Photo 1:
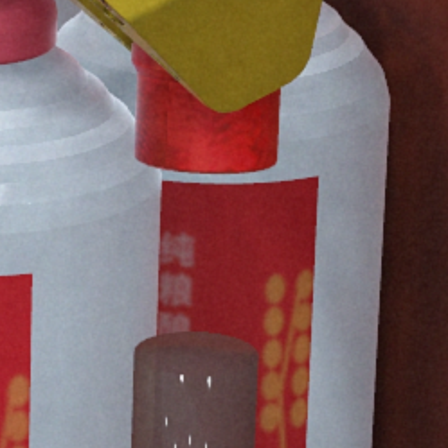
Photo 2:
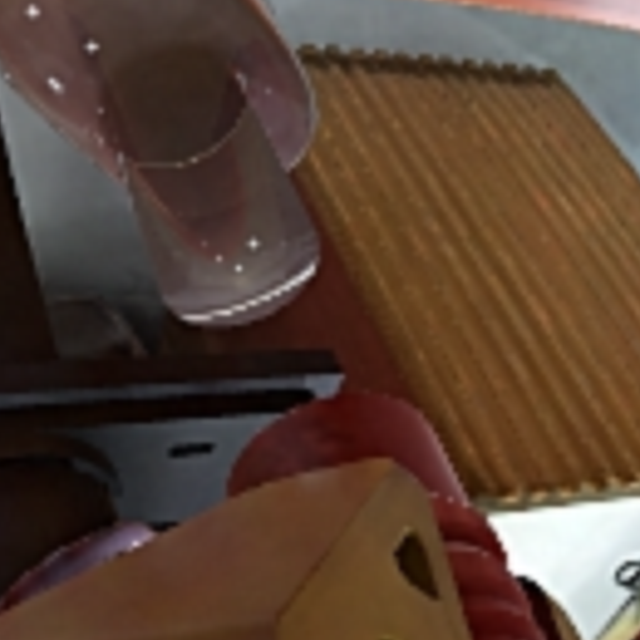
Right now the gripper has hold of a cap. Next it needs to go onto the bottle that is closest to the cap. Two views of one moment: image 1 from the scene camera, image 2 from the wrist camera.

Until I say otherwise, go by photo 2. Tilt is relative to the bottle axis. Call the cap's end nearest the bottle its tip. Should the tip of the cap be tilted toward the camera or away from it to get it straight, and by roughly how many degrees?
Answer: Toward the camera, 8°
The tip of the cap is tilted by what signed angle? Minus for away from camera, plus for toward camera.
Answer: -8°
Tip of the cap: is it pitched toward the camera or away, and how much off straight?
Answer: Away, 8°
